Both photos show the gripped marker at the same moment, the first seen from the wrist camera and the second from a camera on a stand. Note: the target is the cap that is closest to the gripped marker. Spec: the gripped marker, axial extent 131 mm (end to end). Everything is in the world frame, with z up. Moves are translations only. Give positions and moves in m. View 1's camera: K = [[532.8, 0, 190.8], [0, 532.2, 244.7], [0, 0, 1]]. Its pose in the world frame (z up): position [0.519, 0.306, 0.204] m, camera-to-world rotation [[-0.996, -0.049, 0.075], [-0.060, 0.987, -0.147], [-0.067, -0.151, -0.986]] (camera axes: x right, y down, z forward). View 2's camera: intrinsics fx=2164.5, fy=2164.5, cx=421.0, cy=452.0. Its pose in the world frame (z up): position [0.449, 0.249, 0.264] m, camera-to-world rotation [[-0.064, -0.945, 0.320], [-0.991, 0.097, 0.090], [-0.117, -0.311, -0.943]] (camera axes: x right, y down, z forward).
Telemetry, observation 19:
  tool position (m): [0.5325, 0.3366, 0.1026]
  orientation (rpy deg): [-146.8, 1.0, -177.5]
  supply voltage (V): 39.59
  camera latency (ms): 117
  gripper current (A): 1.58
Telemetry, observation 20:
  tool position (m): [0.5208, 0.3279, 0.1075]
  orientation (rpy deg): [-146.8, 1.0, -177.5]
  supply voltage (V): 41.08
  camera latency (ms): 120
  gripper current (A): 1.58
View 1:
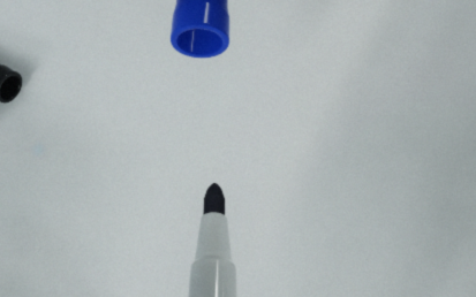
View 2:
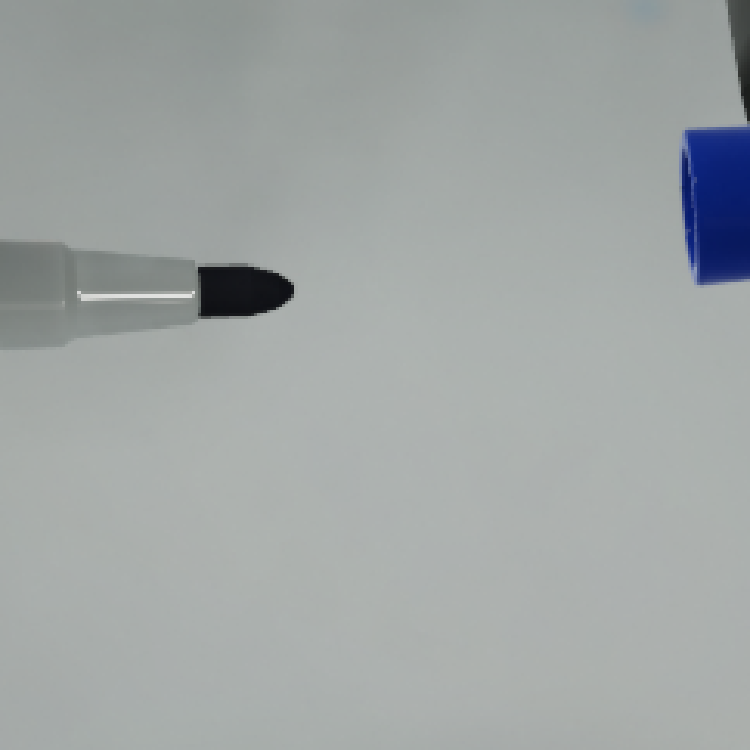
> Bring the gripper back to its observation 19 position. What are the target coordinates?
[0.5325, 0.3366, 0.1026]
